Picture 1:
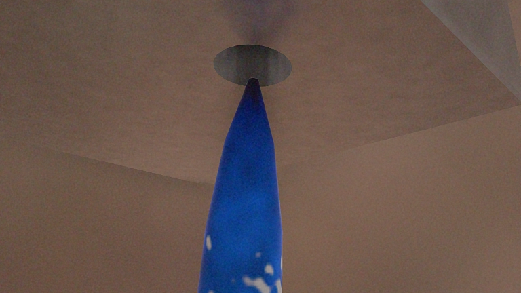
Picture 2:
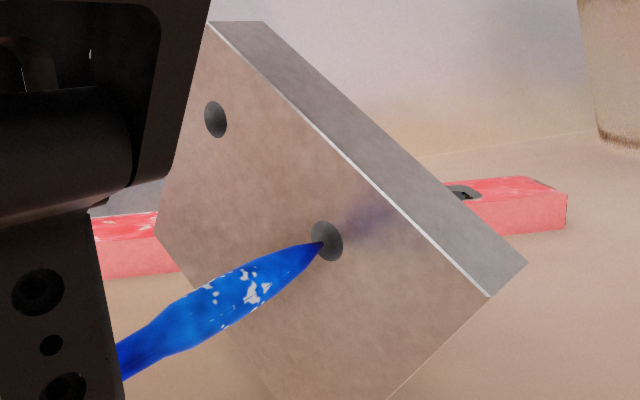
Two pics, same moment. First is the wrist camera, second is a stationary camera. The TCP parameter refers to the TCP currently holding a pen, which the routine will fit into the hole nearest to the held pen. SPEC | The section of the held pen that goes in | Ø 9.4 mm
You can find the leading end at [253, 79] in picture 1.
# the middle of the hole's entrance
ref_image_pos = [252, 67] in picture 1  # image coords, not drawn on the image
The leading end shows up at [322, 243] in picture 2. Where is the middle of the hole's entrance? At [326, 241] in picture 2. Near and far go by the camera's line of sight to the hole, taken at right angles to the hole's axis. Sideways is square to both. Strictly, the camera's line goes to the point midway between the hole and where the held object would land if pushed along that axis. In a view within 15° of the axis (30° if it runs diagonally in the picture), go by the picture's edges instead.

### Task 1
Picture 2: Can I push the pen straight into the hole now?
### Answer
No. Tilt the pen's tail end 3° up in the image, pivoting on its leading end. Then guide it straight in.
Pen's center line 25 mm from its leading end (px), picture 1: [242, 251]
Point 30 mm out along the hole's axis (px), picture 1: [238, 275]
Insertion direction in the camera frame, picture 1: [0.05, -0.94, 0.33]
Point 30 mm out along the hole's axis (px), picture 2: [242, 281]
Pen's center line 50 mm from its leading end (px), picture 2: [163, 335]
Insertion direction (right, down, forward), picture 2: [0.67, -0.26, 0.70]
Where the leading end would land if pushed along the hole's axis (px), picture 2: [327, 241]
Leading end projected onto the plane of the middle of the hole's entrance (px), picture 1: [254, 67]

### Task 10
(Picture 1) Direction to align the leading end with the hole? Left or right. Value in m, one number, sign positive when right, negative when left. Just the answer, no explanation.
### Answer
0.000

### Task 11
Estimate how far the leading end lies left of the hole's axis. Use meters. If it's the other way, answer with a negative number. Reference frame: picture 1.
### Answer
0.000
